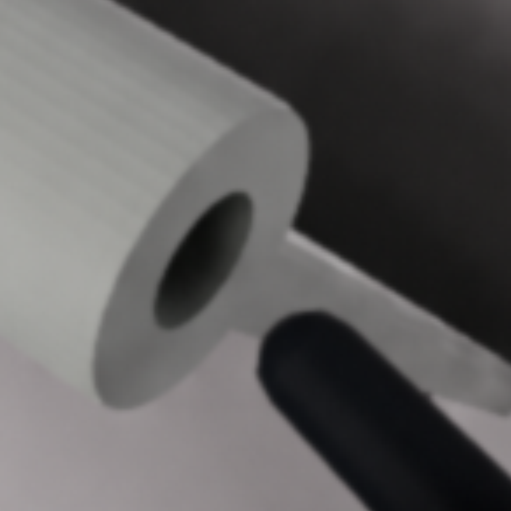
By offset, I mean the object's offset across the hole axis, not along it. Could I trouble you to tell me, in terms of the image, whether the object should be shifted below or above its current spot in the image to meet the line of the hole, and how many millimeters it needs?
Above, 0.7 mm
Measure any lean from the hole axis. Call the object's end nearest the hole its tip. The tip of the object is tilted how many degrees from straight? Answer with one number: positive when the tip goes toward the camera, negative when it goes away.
-3.8°
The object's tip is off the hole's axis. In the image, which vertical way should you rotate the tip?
Down
